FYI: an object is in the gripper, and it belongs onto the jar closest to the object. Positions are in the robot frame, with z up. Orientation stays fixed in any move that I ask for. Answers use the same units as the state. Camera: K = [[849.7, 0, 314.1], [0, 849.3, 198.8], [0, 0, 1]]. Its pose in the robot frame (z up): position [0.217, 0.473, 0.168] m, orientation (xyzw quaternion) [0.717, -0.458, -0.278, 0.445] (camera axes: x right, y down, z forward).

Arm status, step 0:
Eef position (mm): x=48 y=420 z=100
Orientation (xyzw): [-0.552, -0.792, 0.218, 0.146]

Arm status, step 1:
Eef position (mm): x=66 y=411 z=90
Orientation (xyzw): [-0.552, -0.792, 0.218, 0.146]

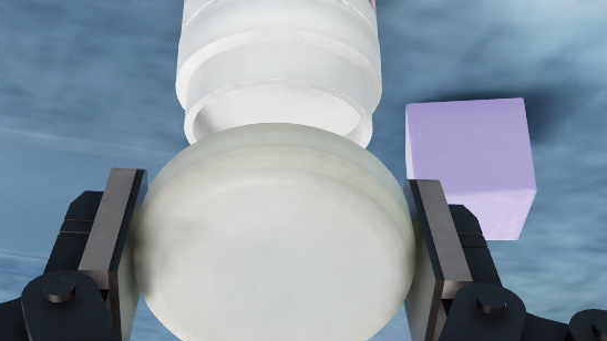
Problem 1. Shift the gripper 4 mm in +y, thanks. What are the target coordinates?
x=66 y=415 z=90
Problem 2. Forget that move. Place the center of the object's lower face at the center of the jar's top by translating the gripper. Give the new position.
x=54 y=406 z=58
